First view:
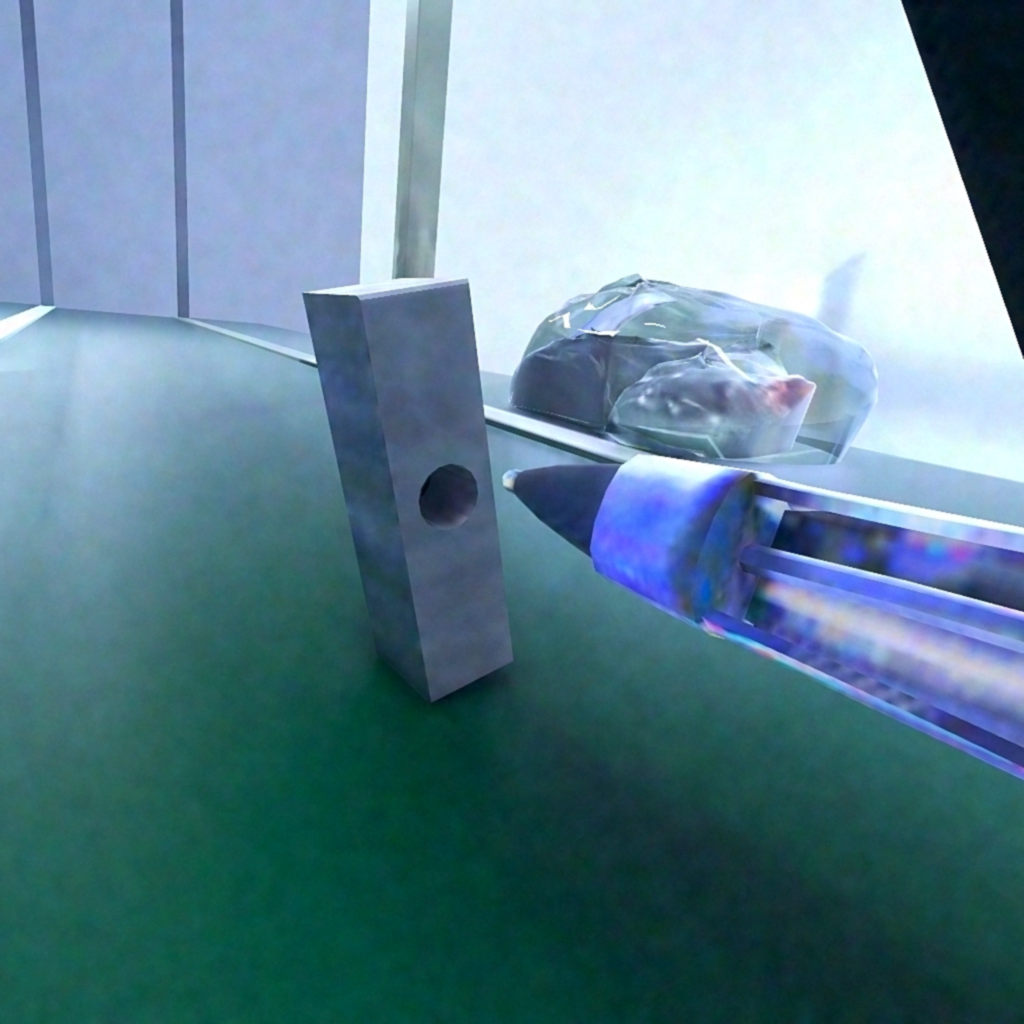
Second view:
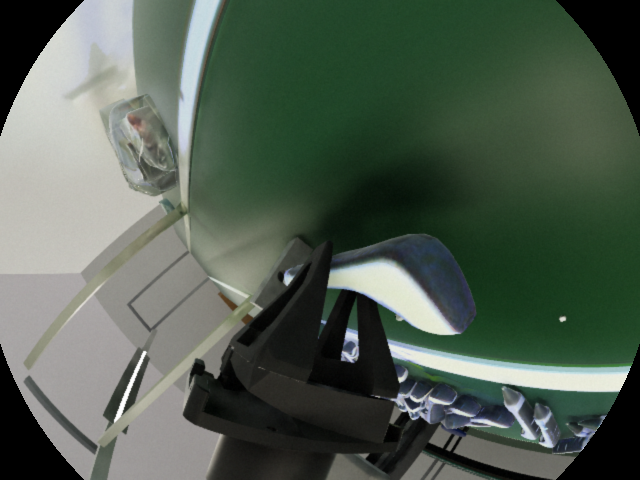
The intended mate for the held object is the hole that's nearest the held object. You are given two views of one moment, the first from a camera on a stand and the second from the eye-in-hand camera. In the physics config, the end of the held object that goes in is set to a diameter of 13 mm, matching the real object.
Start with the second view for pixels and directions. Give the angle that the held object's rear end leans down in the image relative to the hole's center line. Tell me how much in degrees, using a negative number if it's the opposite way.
-1

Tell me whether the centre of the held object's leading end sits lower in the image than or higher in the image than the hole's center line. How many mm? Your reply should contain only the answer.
Lower, 5.2 mm

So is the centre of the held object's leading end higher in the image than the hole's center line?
No

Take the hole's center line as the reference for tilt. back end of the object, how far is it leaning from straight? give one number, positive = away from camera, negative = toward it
-2°

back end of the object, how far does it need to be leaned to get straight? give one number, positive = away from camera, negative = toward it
+2°

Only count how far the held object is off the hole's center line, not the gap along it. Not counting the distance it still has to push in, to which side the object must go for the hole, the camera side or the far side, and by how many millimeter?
To the far side, 6.9 mm.

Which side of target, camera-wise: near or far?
Near.

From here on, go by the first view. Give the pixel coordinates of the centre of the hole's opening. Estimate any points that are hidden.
(449, 497)

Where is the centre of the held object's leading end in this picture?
(507, 478)

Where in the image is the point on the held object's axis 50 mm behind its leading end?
(738, 554)

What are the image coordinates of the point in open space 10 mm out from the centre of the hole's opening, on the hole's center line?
(475, 509)

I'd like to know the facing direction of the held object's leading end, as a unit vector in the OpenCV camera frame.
[-0.61, -0.23, 0.76]

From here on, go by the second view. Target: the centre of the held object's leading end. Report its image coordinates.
(284, 281)

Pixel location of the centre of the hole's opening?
(283, 276)

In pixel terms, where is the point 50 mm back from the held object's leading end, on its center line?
(302, 278)

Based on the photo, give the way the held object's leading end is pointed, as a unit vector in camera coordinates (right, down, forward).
[-0.43, 0.20, 0.88]

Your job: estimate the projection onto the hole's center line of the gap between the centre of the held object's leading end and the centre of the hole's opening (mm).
20.3 mm

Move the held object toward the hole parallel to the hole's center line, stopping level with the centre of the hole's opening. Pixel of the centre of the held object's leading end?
(278, 281)

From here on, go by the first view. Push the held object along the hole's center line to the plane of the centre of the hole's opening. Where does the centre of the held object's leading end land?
(450, 457)

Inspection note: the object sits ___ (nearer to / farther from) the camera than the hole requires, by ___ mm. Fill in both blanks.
Nearer to, 3.6 mm

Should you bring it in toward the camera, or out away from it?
Out away from it
